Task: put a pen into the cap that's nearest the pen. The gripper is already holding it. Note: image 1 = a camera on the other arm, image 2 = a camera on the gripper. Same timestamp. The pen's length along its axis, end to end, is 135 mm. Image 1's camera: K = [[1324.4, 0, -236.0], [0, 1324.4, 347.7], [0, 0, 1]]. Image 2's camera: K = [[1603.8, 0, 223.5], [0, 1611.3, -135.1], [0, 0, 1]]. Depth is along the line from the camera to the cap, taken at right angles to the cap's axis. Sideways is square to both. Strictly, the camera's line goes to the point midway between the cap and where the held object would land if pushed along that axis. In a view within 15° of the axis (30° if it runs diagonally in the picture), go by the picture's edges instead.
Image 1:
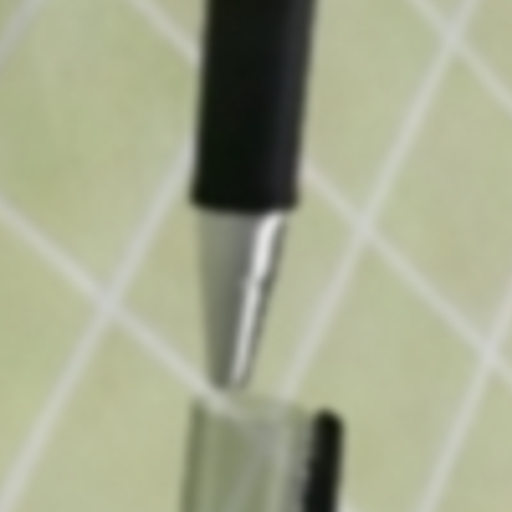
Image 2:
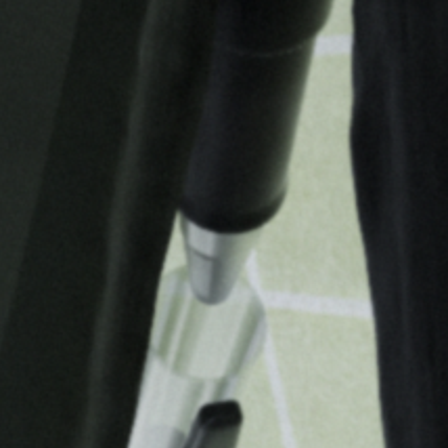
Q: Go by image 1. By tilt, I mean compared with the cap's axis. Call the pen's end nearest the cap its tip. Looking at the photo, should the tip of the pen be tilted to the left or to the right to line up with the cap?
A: To the left.
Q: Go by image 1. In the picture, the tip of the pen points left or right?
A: right
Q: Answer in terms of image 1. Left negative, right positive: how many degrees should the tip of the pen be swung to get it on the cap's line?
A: -2°
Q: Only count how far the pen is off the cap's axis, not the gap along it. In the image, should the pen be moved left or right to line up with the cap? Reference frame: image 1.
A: Right
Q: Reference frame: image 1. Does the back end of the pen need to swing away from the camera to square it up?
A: Yes
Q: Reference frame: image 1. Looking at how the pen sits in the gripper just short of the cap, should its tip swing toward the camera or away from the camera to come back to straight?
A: Its tip should swing 4° toward the camera.
